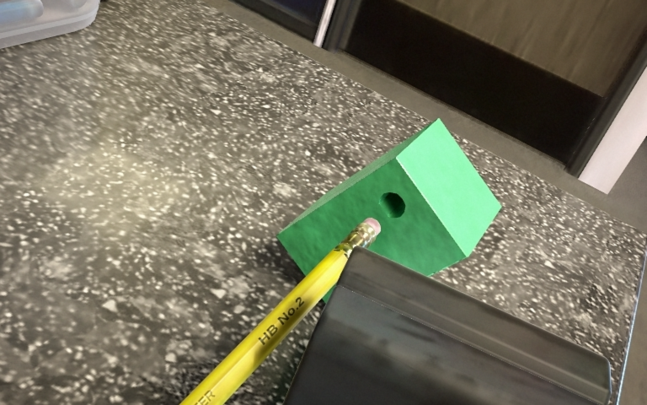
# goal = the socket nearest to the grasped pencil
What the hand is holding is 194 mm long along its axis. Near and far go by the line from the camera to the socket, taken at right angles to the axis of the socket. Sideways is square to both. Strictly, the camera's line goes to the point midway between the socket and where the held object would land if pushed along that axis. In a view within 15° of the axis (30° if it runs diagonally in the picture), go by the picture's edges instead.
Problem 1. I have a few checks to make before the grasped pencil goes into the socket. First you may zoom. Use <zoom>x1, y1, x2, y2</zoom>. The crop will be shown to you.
<zoom>300, 160, 440, 300</zoom>
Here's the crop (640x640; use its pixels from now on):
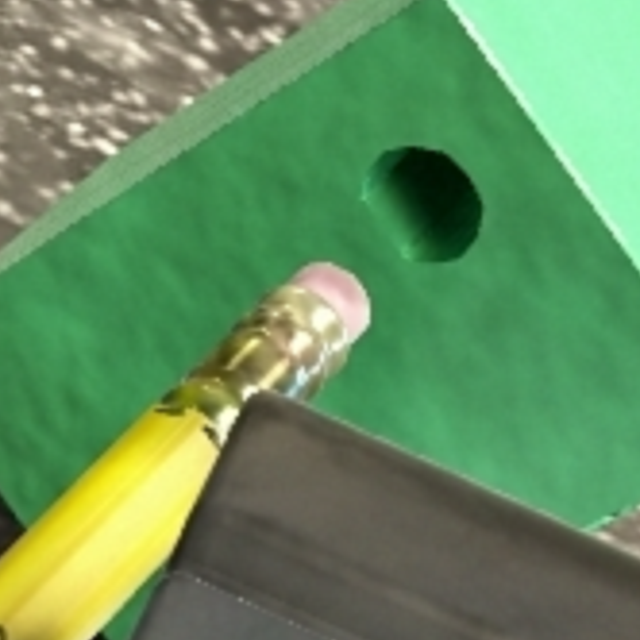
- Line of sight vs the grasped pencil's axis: 45.4 deg
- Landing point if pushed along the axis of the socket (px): (426, 202)
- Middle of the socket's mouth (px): (421, 205)
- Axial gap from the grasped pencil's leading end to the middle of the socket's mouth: 16.4 mm
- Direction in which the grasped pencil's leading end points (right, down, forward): [0.54, -0.49, 0.68]
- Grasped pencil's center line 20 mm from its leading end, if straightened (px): (211, 424)

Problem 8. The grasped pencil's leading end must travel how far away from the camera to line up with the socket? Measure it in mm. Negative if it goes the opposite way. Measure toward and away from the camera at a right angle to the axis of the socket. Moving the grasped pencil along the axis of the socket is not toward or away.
0.5

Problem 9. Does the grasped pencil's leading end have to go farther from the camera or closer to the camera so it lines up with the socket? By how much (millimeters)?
0.5 mm farther

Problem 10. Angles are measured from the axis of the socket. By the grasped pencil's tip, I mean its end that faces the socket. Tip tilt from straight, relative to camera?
9.2° toward the camera.

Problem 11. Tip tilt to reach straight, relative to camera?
9.2° away from the camera.
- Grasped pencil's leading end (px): (336, 296)
